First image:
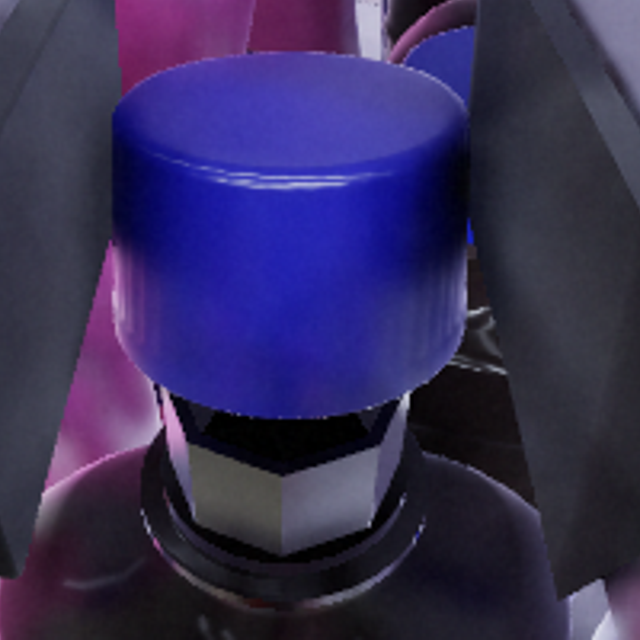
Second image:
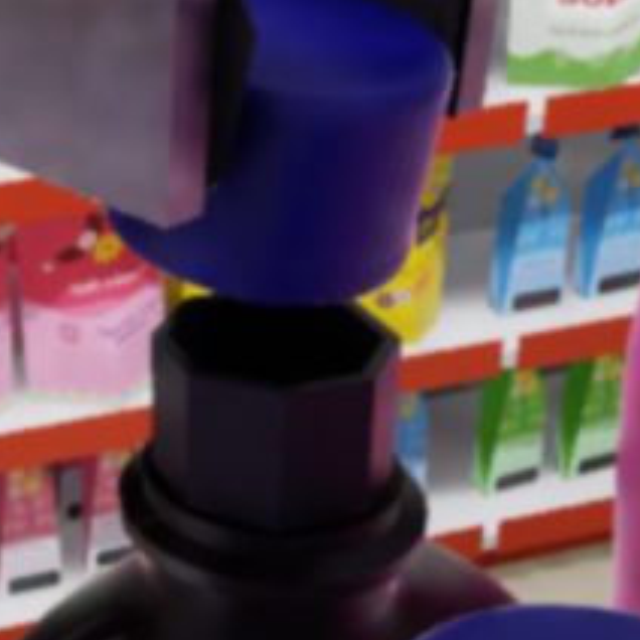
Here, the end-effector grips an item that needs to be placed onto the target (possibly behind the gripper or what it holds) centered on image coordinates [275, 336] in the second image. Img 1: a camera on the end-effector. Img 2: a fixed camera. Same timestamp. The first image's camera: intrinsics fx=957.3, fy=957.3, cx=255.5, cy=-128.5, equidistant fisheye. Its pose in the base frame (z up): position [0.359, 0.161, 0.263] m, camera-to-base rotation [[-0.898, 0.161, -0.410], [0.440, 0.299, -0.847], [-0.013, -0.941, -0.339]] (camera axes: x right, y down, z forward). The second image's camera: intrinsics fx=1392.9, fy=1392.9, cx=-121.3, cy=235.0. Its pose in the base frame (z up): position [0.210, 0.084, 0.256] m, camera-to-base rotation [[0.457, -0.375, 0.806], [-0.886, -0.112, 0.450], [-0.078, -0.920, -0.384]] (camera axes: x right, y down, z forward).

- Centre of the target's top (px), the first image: (286, 374)
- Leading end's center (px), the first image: (289, 313)
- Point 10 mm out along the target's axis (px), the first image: (286, 301)
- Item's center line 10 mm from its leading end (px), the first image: (290, 208)
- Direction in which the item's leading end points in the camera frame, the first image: [0.01, 0.99, 0.12]
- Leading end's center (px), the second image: (252, 217)
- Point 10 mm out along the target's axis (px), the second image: (278, 240)
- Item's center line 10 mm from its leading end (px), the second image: (274, 124)
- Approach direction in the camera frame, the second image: [0.08, 0.92, 0.38]
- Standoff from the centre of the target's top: 12 mm
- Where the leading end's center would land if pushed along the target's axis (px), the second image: (249, 326)
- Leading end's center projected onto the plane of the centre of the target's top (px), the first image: (288, 398)

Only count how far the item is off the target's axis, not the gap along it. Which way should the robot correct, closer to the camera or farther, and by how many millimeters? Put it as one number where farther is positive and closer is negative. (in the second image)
-2 mm

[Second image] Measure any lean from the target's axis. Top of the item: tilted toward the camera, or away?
Toward

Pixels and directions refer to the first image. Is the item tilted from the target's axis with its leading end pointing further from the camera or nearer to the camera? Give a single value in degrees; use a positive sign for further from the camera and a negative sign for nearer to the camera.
-13
